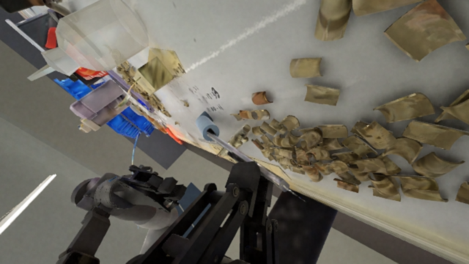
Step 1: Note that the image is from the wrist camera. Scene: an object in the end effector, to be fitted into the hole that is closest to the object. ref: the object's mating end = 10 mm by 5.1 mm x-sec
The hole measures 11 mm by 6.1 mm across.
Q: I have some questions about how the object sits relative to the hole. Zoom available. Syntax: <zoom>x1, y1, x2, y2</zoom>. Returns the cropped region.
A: <zoom>160, 90, 260, 190</zoom>
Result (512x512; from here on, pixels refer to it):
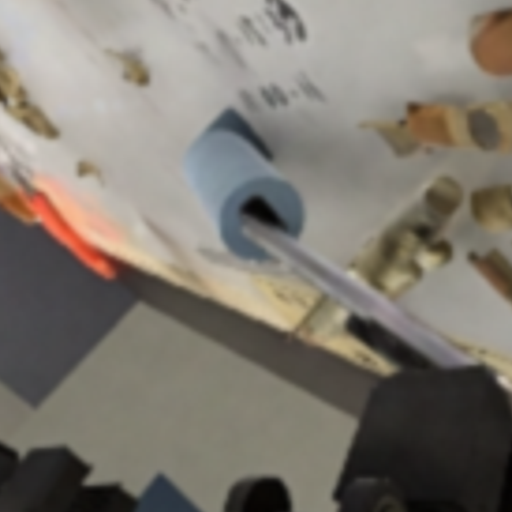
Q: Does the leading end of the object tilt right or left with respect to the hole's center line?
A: left
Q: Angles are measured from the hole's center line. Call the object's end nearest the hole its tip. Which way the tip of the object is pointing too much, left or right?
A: It points too much to the left.
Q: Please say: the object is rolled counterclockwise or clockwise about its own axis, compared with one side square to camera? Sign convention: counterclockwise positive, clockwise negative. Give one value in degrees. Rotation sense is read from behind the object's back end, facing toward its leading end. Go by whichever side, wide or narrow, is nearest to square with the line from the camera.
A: -5
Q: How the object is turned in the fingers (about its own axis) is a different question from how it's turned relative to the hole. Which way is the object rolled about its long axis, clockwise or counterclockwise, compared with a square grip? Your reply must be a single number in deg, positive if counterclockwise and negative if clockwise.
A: 6
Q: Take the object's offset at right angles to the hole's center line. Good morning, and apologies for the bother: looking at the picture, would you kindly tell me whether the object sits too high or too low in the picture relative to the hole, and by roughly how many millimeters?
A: Too low, by 1.6 mm
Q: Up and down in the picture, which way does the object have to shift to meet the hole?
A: Up
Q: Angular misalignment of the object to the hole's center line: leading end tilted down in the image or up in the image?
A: down
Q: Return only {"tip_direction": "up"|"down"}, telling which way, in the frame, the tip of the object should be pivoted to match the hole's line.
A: {"tip_direction": "up"}
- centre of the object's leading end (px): (259, 232)
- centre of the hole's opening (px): (262, 220)
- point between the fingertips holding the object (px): (485, 390)
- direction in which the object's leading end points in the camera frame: [-0.51, -0.24, 0.83]
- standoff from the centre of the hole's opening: 3.2 mm
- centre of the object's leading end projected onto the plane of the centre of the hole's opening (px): (256, 228)
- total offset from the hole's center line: 2.2 mm
